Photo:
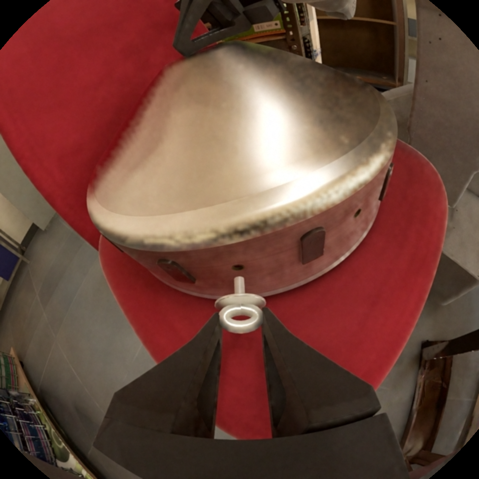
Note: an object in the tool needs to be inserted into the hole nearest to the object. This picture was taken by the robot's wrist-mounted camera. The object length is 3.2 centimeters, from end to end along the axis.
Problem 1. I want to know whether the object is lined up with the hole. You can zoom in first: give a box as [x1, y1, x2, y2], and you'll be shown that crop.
[180, 250, 290, 360]
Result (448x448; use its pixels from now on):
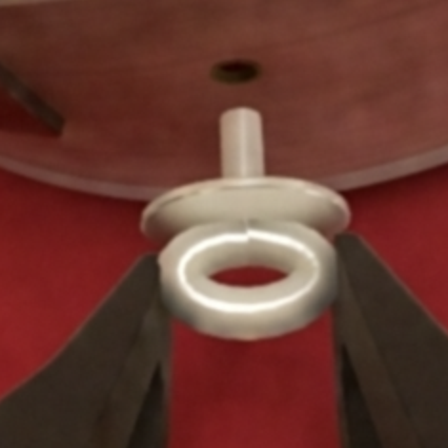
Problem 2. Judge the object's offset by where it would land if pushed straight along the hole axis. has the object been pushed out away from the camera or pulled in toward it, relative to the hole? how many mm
pulled in toward the camera, 2.9 mm
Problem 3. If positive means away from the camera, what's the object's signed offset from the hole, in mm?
-2.9 mm
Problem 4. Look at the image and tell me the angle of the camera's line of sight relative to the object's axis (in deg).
62
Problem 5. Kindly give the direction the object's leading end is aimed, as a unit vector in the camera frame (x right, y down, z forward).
[-0.04, -0.77, 0.63]
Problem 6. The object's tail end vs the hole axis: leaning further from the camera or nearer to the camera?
Nearer
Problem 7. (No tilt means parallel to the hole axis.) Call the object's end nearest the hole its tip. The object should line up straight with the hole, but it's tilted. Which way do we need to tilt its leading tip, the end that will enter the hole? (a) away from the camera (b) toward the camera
b
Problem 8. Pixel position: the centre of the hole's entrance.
(236, 73)
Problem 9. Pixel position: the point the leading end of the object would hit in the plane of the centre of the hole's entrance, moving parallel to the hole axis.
(237, 65)
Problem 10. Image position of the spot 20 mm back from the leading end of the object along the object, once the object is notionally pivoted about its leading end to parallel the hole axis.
(248, 256)
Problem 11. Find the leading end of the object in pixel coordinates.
(240, 118)
